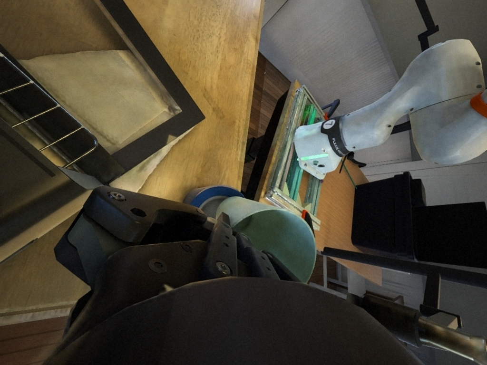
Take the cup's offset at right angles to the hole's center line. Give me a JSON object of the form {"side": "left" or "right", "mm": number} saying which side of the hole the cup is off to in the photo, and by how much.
{"side": "right", "mm": 22.2}
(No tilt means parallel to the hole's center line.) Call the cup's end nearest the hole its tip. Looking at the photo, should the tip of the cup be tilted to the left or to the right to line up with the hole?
To the right.
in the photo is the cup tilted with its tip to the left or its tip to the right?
left
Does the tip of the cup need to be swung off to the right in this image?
Yes.
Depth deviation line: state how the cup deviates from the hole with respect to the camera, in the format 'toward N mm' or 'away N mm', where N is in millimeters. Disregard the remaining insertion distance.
toward 5.7 mm
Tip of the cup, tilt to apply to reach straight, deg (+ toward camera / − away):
-3°
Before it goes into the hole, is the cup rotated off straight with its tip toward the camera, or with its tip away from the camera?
It's rotated with its tip toward the camera.
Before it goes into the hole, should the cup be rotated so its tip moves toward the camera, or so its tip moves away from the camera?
It should be rotated so its tip moves away from the camera.
